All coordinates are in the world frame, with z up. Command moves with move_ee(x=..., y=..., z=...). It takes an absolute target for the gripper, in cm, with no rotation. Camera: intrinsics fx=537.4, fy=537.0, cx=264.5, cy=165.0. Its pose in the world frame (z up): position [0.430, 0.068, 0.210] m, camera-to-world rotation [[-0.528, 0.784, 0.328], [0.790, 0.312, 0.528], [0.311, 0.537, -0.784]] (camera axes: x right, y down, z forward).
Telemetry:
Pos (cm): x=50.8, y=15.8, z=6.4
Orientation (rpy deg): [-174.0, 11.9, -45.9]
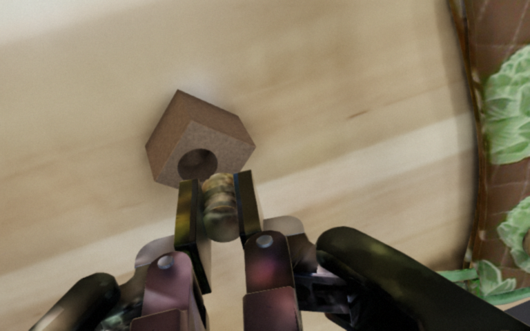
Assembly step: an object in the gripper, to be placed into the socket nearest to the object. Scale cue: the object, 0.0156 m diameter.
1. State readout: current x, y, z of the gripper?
x=50.8, y=15.8, z=6.4
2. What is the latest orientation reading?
[-174.0, 11.9, -45.9]
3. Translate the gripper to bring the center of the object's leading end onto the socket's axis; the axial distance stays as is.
move_ee(x=51.6, y=15.9, z=6.4)
